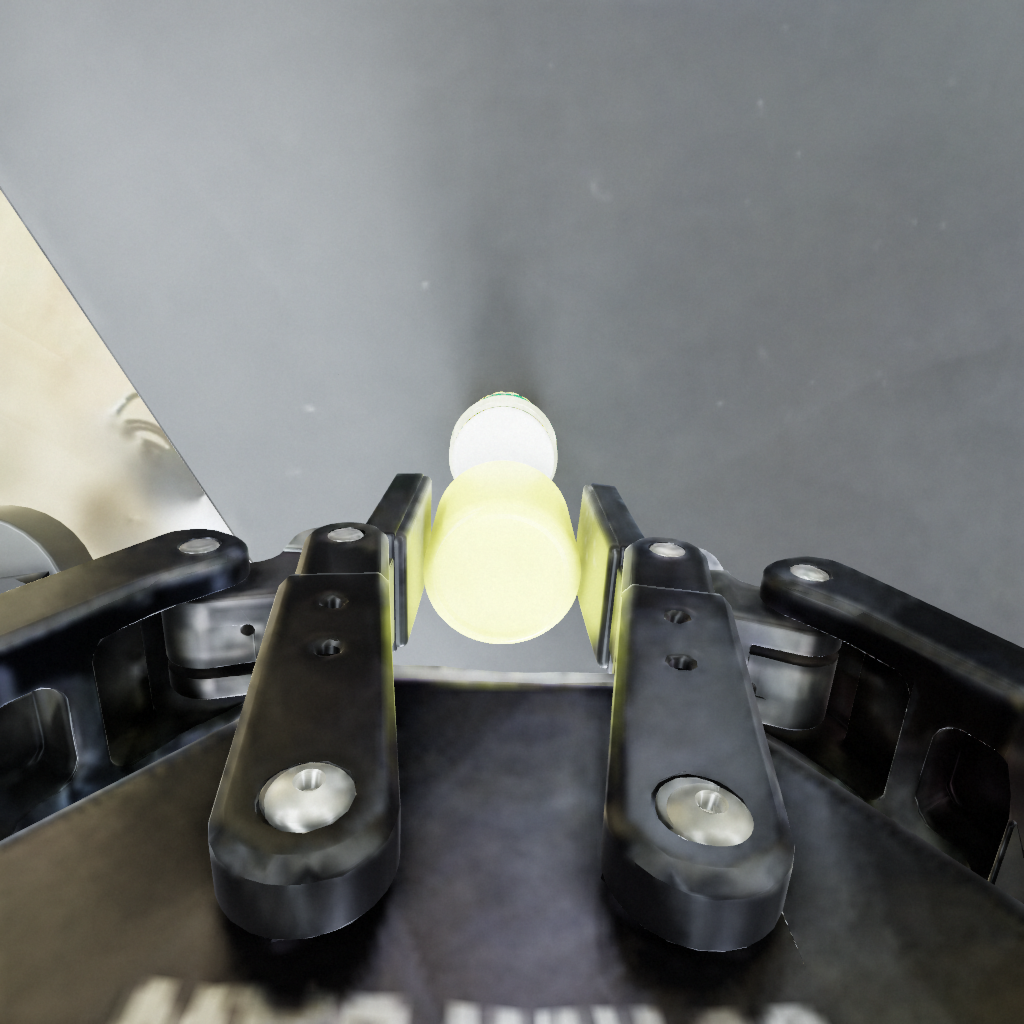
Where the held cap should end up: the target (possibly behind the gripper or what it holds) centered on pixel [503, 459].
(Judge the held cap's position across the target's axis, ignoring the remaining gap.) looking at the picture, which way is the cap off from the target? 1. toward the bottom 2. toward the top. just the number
1
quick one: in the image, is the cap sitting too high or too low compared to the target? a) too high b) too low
b
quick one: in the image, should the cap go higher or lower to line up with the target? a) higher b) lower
a
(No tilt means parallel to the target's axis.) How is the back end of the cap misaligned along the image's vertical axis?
Tilted down
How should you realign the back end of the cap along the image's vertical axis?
Tilt it up
